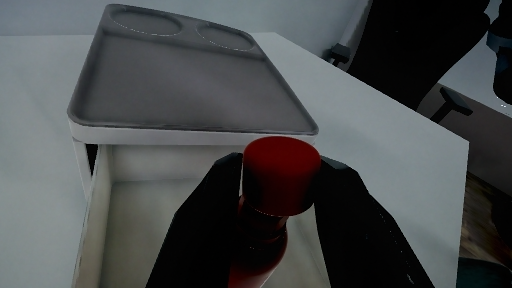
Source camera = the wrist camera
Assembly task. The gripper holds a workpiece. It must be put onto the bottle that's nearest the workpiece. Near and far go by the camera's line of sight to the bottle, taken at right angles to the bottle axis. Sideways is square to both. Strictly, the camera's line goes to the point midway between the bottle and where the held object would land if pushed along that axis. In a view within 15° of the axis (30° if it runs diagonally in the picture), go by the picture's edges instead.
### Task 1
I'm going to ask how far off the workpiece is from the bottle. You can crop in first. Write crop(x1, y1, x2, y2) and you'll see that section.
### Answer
crop(210, 138, 360, 288)
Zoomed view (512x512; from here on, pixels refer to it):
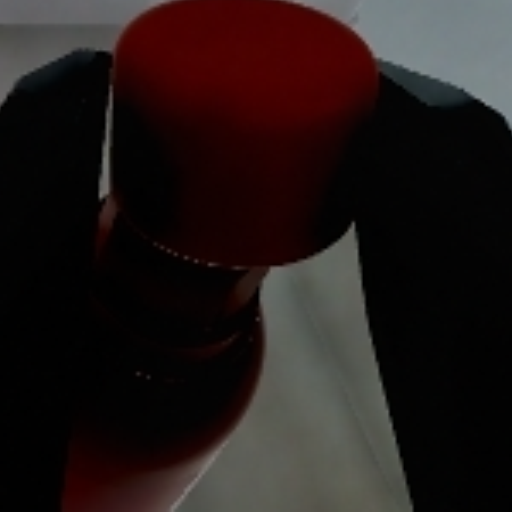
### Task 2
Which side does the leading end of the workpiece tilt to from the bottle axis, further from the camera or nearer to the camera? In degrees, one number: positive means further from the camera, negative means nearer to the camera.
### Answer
-7
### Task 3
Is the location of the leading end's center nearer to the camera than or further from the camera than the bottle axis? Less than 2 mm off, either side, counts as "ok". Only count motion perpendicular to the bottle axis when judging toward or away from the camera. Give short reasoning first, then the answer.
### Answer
Leading end at (232, 184), bottle at (206, 194)
Gap along the axis ≈ 9.7 mm
Pushed straight on, it lands at (206, 229)
Its miss has a component of 30.7 px nearer to the camera
Scale that way ≈ 5.62 px/mm
Offset = 30.7 / 5.62 = 5.5 mm
Final answer: Nearer
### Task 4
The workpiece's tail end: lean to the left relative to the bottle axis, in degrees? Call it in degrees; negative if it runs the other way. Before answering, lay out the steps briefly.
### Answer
Leading end at (232, 184)
20 mm back along its center line: (246, 41)
If it were straight, that would be at (295, 72)
The difference has a component of 57.9 px to the left
At about 9.04 px/mm, that's 57.9 / 9.04 = 6.4 mm
Its tail end leans asin(6.4 / 20) = 19° that way, so its leading end points to the right
Final answer: 19
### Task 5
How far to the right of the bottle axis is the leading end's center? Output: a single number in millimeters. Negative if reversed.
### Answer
2.3
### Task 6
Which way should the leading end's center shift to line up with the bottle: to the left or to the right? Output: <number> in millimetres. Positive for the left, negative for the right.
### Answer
2.3
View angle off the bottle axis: 43°
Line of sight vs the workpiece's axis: 54°
